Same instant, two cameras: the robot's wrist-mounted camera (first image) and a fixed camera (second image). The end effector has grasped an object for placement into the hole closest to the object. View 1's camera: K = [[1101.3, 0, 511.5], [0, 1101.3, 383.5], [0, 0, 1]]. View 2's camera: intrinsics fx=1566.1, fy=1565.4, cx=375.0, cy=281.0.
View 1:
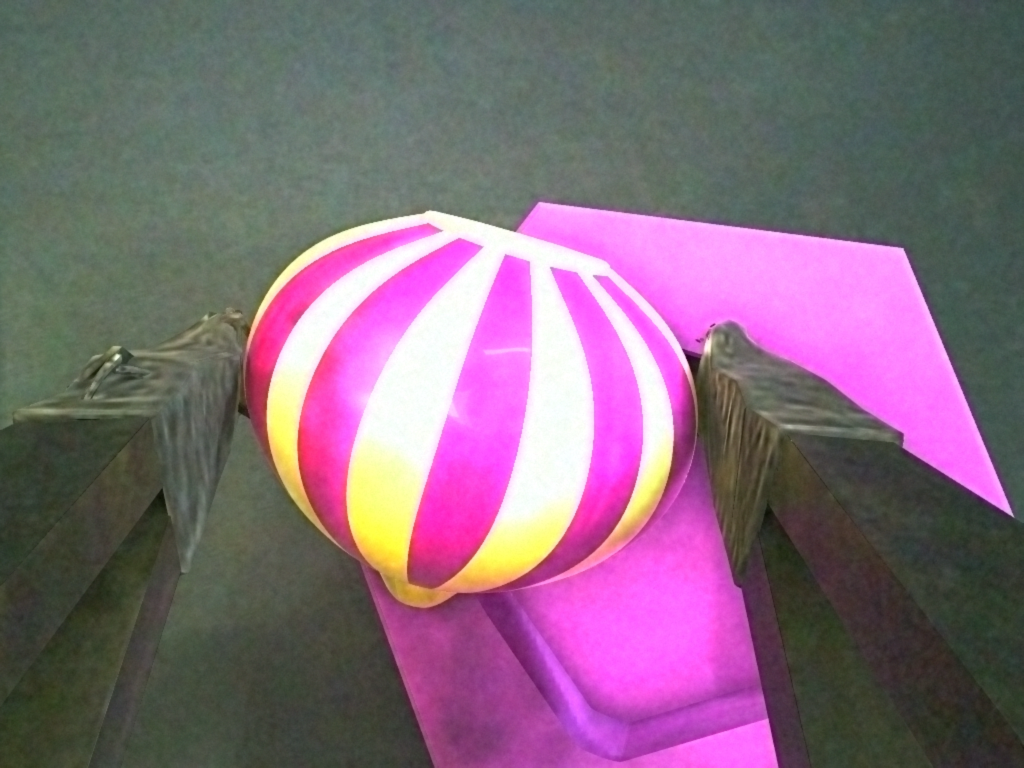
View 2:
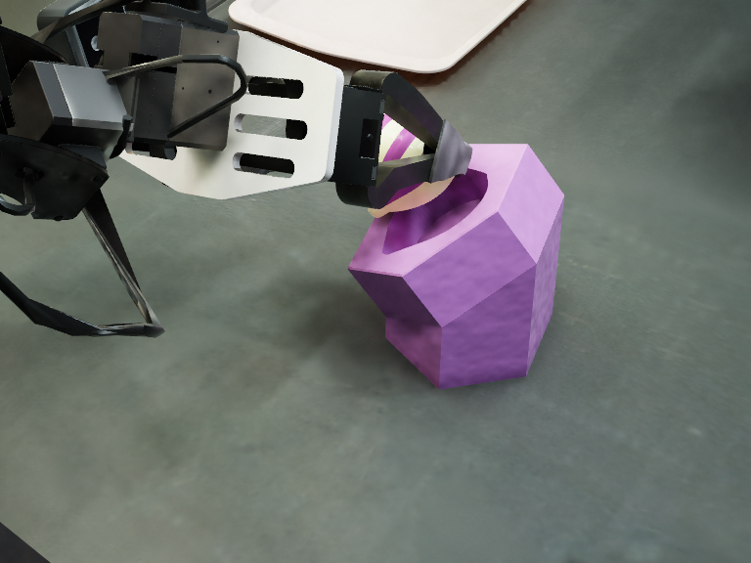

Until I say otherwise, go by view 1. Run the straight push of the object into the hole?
Not yet. Tilt the object's rear end 12° left and 17° up in the image, pivoting on its leading end. Move the object 24 mm right and 18 mm down in the image. Then guide it straight in.
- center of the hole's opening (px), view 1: (667, 534)
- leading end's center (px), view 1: (471, 396)
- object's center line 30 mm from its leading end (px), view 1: (470, 480)
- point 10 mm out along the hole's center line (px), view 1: (663, 544)
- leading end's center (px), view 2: (413, 167)
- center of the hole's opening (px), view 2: (435, 206)
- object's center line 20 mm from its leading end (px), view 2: (387, 143)
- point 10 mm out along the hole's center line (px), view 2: (422, 189)
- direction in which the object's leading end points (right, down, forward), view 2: [0.58, 0.49, 0.65]
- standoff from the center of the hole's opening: 9 mm
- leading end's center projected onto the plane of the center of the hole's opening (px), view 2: (425, 183)
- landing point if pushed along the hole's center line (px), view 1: (485, 396)

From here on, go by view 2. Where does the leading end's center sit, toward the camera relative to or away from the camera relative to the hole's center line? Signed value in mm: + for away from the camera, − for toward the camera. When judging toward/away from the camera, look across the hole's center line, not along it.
30

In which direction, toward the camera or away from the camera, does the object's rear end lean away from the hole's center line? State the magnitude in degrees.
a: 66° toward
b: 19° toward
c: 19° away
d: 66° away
b
